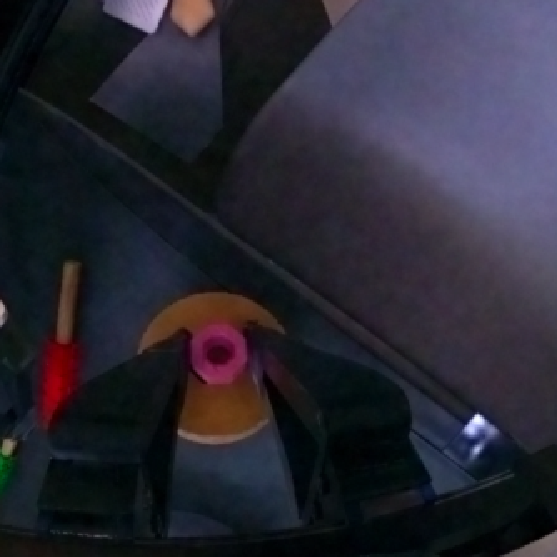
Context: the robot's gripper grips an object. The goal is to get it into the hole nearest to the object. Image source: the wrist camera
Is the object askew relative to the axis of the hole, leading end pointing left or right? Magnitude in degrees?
0°
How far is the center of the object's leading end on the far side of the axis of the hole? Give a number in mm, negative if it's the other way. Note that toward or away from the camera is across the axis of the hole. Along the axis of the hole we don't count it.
-1.0
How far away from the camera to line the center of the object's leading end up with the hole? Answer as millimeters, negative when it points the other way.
1.0
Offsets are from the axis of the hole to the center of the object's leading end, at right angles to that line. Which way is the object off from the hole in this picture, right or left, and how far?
Right, 1.8 mm
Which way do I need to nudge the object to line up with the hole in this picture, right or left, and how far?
Left, 1.8 mm
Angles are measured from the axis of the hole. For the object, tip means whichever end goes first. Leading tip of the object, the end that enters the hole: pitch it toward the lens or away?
Toward the lens
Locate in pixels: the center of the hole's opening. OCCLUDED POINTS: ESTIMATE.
[214, 359]
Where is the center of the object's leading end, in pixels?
[218, 358]
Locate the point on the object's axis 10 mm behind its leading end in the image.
[218, 352]
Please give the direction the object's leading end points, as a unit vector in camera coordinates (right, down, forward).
[0.02, 0.43, 0.90]
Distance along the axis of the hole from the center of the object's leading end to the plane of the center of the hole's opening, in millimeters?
3.2 mm
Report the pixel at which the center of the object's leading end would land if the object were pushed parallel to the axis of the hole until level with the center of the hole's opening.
[218, 361]
